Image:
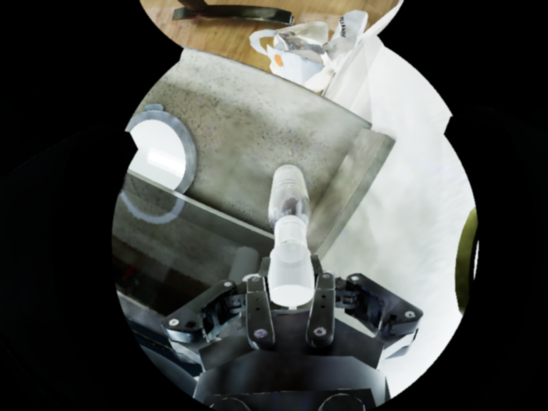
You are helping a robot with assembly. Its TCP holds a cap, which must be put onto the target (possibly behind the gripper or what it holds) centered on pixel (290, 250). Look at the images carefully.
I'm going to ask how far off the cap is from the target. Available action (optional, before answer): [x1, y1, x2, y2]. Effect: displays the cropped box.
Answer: [230, 190, 340, 300]
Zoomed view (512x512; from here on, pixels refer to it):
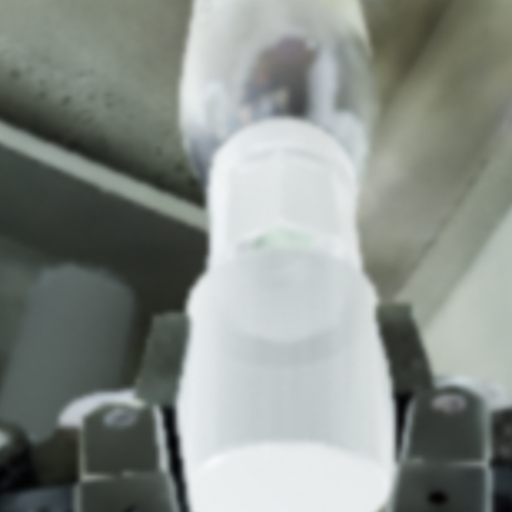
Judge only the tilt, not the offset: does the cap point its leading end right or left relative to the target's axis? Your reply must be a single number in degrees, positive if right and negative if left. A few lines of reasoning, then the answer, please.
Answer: Leading end at (282,312)
30 mm back along its center line: (286,444)
If it were straight, that would be at (285,425)
The difference has a component of 1.1 px right
At about 6.03 px/mm, that's 1.1 / 6.03 = 0.2 mm
Its tail end leans asin(0.2 / 30) = 0° that way
Answer: 0
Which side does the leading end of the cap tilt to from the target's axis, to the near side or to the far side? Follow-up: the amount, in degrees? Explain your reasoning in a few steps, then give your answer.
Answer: If it were straight, the cap would be seen about 39° from end-on
It's seen about 49° from end-on
Its tail end leans 49 - 39 = 10° to the far side, so its leading end points to the near side
Answer: near side, 10 deg
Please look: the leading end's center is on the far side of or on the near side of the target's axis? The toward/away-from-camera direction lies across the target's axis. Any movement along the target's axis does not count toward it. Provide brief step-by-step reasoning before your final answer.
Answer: Leading end at (282,312), target at (284,284)
Gap along the axis ≈ 6.6 mm
Pushed straight on, it lands at (282,291)
Its miss has a component of 6.7 px to the far side
Scale that way ≈ 4.08 px/mm
Offset = 6.7 / 4.08 = 1.6 mm
Answer: far side
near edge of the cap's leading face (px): (280,245)
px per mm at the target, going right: 5.2
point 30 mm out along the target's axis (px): (287,390)
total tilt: 10 deg
